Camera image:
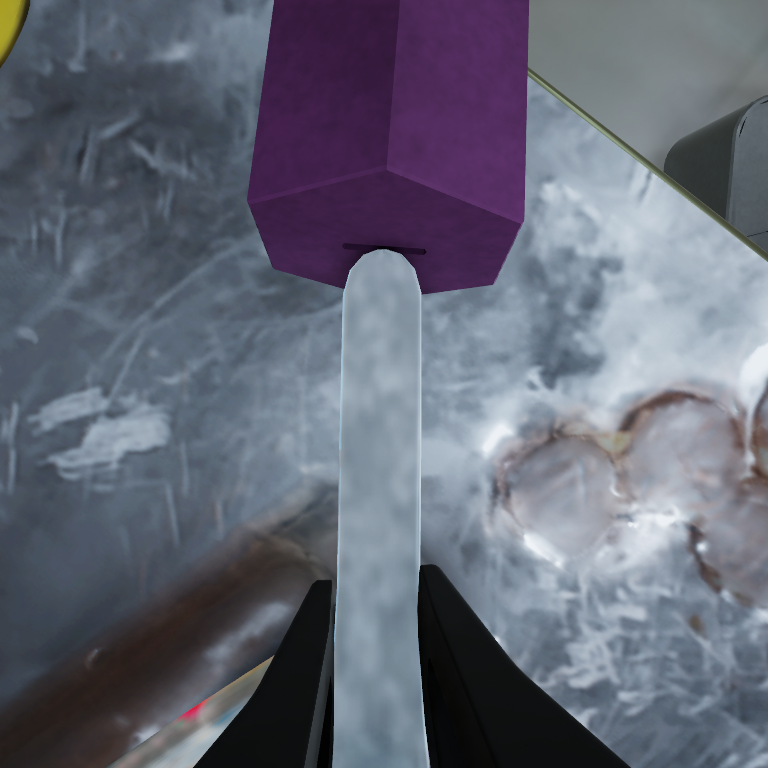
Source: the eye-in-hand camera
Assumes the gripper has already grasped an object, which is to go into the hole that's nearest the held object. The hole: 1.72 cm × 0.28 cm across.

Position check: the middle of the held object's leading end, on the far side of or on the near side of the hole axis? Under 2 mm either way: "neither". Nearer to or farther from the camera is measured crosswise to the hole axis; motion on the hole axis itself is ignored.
neither
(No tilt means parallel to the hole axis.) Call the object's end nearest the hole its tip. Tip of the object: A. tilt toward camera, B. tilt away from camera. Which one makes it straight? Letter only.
B
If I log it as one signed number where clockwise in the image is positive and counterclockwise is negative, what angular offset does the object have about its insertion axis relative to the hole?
-6°
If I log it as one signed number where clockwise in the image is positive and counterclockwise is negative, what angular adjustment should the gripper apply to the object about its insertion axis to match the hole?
6°
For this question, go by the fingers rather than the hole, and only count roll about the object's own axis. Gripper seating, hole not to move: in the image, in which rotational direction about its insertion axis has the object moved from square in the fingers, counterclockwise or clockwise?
Counterclockwise
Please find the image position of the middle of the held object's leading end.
(382, 250)
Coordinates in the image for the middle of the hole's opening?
(384, 249)
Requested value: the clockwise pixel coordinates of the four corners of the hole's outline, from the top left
(341, 242), (427, 249), (426, 255), (341, 249)
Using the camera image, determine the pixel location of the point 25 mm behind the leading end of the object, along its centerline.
(380, 372)
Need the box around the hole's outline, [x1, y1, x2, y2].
[341, 242, 427, 255]
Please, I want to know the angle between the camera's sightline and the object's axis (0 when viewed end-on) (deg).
68
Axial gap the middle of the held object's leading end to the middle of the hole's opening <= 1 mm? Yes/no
Yes
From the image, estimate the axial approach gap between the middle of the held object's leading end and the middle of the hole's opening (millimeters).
1
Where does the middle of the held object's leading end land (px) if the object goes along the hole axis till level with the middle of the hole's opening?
(382, 248)
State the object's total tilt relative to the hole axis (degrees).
5
